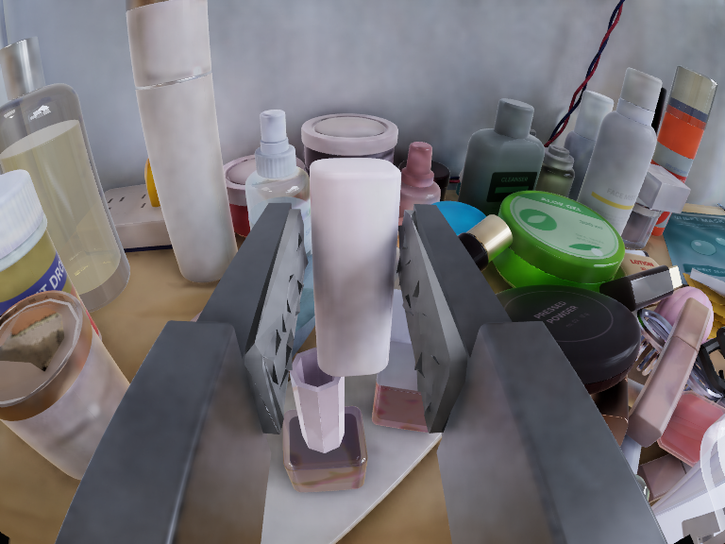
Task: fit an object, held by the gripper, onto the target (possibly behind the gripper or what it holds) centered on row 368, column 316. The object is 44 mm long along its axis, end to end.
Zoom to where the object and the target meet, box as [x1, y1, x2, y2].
[140, 140, 500, 500]
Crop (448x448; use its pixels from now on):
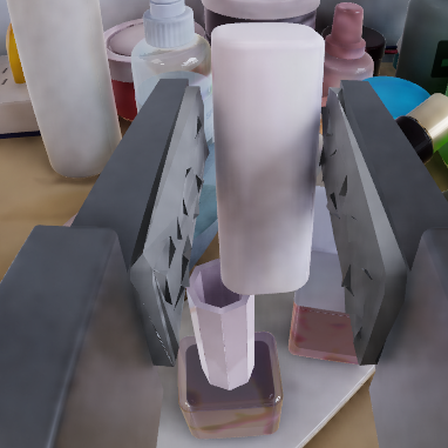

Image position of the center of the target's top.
(220, 285)

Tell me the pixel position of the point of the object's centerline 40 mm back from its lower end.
(265, 53)

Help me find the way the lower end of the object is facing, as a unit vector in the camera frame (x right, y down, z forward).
[-0.02, 0.89, 0.45]

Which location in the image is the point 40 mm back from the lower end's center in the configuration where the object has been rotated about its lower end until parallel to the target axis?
(269, 75)

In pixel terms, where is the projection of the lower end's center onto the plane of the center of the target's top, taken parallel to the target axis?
(262, 293)

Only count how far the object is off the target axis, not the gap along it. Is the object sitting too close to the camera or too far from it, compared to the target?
Too close

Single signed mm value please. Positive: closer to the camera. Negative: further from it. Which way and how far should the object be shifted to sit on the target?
-2.3

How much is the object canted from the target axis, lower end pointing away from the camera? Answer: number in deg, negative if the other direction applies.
-12

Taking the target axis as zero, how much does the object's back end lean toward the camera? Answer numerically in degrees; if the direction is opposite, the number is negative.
-12

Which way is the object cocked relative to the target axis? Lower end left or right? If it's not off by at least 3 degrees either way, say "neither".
neither

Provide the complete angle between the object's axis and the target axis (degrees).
12 degrees
